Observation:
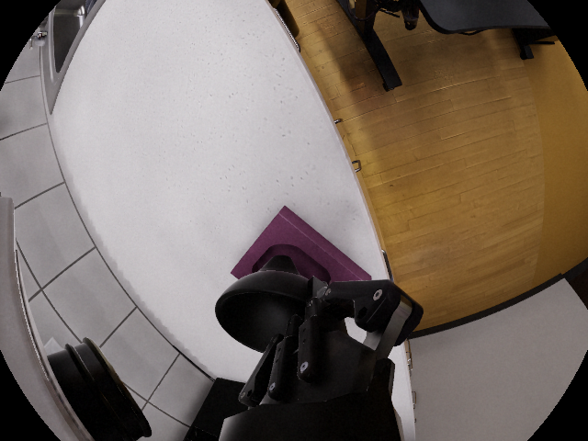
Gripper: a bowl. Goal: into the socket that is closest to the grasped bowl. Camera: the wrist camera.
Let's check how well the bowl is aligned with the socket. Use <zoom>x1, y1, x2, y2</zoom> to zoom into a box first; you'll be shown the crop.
<zoom>250, 220, 380, 350</zoom>
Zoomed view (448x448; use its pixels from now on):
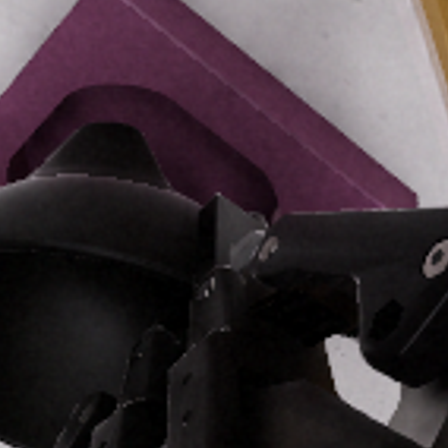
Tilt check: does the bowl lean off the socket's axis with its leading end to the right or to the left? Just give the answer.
left
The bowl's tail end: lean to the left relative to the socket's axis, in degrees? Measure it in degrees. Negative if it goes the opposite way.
-6
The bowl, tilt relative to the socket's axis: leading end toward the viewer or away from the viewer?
toward
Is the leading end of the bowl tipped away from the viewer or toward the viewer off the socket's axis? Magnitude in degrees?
3° toward
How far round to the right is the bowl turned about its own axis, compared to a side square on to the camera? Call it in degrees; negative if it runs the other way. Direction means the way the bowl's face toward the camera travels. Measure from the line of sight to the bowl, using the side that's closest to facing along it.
27
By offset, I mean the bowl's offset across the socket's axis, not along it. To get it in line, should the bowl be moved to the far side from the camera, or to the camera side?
To the camera side, 3.3 mm.
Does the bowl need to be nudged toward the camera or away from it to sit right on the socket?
Toward it
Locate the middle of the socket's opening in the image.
(137, 203)
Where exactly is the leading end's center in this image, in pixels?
(129, 226)
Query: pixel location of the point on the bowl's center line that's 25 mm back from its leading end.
(114, 284)
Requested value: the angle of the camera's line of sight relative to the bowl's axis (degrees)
49
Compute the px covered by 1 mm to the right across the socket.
3.0
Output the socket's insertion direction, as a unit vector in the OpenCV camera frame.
[0.25, -0.43, 0.87]
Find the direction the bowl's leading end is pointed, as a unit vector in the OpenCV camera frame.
[0.17, -0.50, 0.85]
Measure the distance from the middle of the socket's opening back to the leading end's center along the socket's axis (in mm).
7.8
